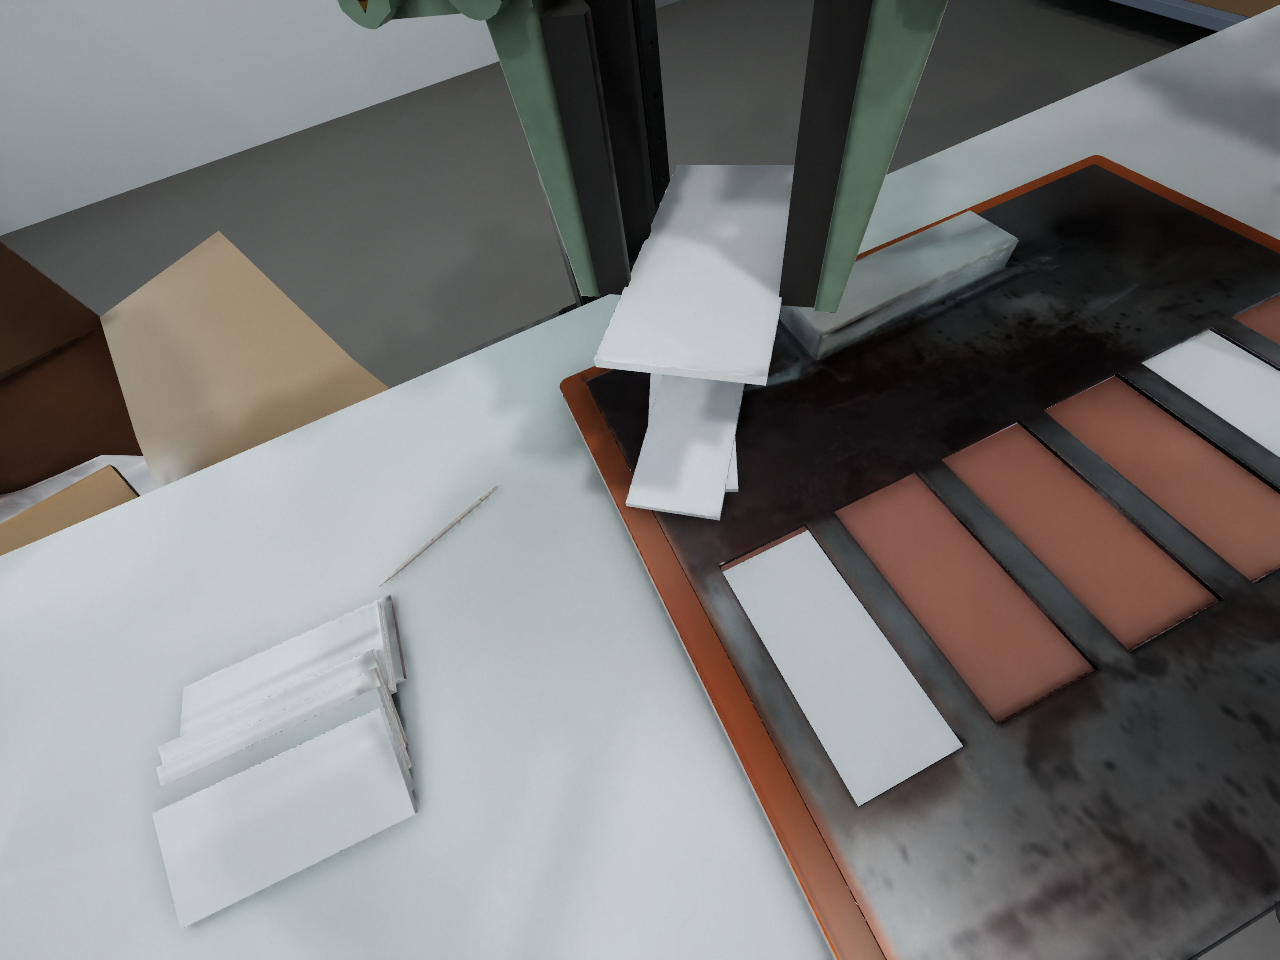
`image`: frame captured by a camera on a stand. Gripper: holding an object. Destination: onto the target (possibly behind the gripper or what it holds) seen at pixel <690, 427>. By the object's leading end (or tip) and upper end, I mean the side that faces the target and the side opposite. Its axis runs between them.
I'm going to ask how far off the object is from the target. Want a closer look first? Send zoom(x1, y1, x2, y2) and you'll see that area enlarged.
zoom(430, 0, 1190, 760)
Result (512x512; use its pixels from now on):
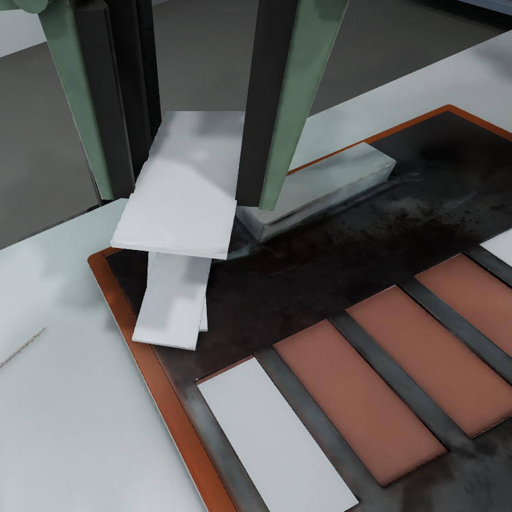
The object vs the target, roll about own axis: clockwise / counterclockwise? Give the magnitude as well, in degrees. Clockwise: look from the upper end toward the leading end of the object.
1° clockwise
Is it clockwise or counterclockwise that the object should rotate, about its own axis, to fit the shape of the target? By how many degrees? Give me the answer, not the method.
1° counterclockwise
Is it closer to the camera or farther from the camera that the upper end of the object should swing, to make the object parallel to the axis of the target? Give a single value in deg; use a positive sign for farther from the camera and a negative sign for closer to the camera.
-1
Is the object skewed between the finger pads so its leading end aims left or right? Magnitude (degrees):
Can't tell exactly from this view: probably between 20° left and 17° right. I'd look again from closer, or from another side.
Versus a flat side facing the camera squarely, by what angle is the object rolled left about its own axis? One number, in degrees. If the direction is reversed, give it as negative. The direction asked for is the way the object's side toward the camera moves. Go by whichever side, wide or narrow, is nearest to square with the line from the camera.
11
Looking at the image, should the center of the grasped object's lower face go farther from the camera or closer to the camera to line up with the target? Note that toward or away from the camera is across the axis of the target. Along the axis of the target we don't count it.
Farther
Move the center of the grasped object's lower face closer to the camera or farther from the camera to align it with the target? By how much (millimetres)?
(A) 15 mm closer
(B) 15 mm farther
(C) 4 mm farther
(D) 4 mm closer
B
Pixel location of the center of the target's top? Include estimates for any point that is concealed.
[175, 288]
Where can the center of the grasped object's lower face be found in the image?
[190, 174]
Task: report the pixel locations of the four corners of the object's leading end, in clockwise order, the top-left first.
[166, 116], [253, 117], [226, 259], [111, 247]
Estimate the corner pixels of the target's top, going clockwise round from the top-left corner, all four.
[159, 239], [214, 243], [195, 349], [130, 339]
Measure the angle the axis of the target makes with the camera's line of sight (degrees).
37
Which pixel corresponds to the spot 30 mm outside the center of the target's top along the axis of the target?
[172, 253]
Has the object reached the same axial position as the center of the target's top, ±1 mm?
No
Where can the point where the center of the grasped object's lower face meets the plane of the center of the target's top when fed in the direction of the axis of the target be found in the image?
[192, 308]
